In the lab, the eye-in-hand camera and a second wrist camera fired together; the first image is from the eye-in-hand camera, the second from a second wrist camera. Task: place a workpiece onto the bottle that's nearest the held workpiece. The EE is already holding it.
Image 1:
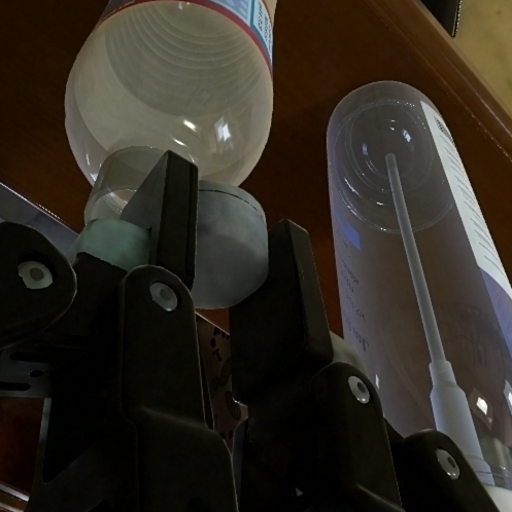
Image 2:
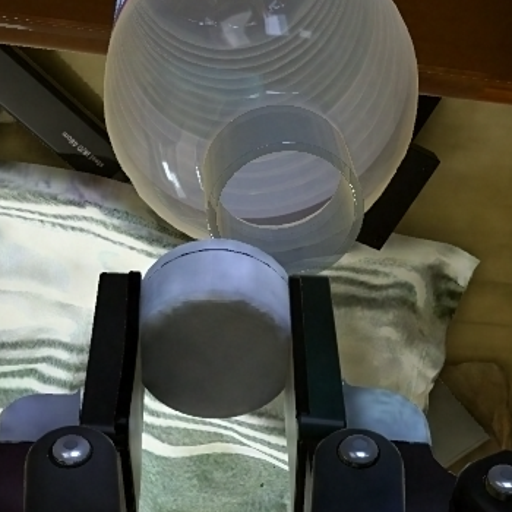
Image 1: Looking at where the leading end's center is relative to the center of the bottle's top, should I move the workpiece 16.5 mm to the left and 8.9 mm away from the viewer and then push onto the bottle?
Not yet. Tilt the workpiece's tail end 4° to the left, pivoting on its leading end. Then make that move, and guide it straight on.
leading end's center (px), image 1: [207, 224]
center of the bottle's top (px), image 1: [135, 226]
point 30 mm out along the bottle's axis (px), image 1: [107, 324]
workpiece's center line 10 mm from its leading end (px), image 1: [205, 255]
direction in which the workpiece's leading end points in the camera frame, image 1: [0.09, -0.72, 0.69]
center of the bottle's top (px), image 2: [286, 215]
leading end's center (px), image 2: [216, 304]
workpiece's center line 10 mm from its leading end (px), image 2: [215, 339]
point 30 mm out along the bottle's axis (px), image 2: [306, 313]
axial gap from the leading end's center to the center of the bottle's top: 3.2 mm
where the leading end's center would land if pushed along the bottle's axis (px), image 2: [215, 294]
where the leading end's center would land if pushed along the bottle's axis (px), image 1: [208, 215]
